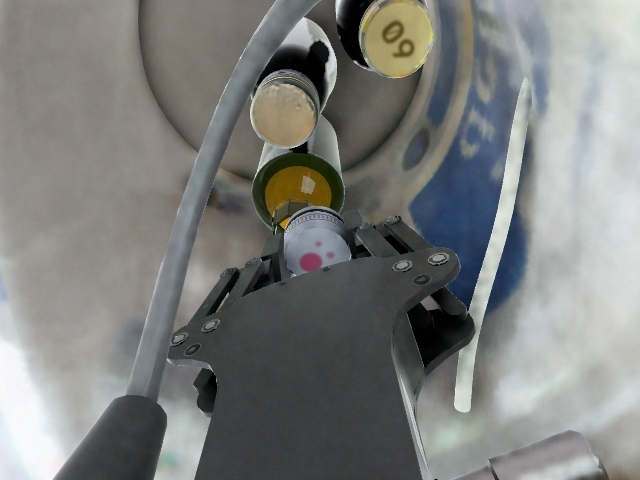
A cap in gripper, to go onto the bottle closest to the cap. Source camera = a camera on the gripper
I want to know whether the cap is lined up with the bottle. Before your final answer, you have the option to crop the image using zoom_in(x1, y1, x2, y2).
zoom_in(220, 150, 400, 330)
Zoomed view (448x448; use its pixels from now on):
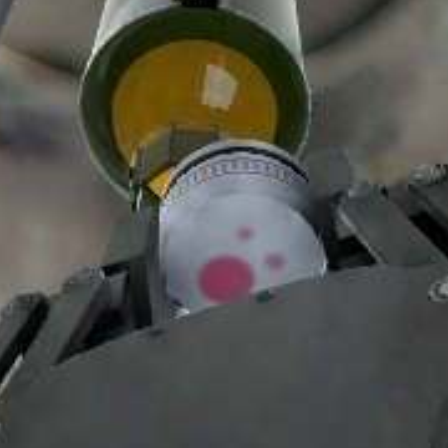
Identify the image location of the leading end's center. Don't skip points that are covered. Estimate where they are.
(239, 211)
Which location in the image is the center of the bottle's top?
(189, 213)
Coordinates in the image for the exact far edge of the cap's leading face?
(236, 278)
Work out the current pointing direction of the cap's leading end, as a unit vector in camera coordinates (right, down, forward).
[-0.04, -0.49, 0.87]
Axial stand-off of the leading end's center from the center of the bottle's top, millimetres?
4.0 mm
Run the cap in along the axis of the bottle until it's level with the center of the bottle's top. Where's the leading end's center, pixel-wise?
(239, 198)
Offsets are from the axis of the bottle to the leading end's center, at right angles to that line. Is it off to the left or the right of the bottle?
right
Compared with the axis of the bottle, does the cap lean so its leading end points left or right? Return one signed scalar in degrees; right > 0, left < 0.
-2
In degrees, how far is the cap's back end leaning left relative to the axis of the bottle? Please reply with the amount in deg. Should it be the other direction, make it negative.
-2
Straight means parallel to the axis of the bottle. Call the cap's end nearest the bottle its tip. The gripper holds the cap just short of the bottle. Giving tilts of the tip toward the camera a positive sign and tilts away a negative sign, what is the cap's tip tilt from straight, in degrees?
-5°
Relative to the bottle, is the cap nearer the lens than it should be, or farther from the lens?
Nearer
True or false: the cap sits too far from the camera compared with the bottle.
False
